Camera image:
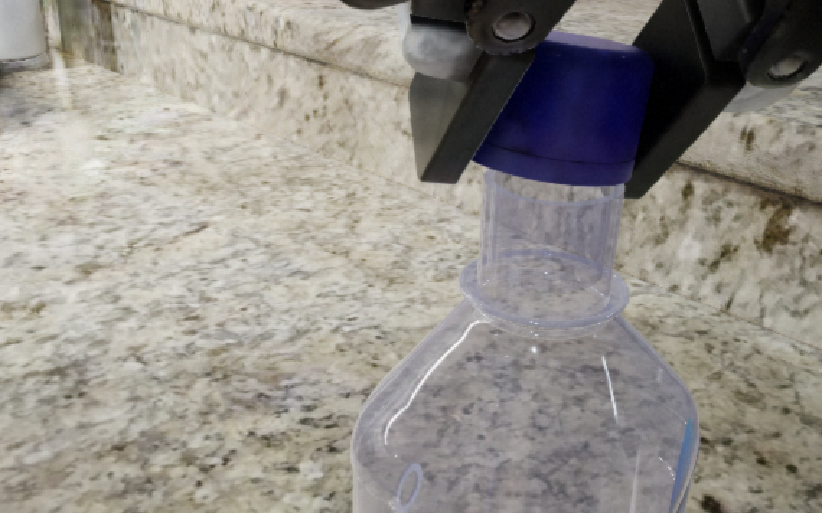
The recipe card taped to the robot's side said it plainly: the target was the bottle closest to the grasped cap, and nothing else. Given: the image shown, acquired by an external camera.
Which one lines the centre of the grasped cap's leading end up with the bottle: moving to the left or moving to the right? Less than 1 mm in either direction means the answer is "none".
right
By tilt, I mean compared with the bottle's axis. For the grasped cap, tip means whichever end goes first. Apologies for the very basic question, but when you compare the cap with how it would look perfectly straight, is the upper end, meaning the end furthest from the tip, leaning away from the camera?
Yes
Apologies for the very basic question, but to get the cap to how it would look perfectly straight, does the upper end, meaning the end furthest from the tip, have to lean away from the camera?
No
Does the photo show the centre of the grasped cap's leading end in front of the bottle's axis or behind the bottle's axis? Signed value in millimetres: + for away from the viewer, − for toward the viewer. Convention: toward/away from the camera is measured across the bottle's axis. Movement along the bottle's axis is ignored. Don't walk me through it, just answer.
1.7
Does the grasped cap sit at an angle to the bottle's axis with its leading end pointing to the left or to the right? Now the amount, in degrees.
6° left
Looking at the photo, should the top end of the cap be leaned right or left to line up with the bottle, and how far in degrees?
Left, 6°
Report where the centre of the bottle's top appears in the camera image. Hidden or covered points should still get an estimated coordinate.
[553, 180]
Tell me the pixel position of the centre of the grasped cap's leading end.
[543, 162]
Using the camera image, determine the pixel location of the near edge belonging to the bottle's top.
[551, 205]
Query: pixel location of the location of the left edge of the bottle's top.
[482, 175]
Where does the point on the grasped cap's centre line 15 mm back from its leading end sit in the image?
[560, 78]
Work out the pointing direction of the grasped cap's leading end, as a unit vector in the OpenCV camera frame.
[-0.14, 0.93, 0.35]
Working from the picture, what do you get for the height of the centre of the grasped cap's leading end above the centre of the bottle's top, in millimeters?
2.8
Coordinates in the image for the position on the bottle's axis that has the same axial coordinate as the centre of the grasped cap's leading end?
[554, 165]
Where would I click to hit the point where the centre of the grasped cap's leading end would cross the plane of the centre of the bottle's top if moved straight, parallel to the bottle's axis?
[542, 176]
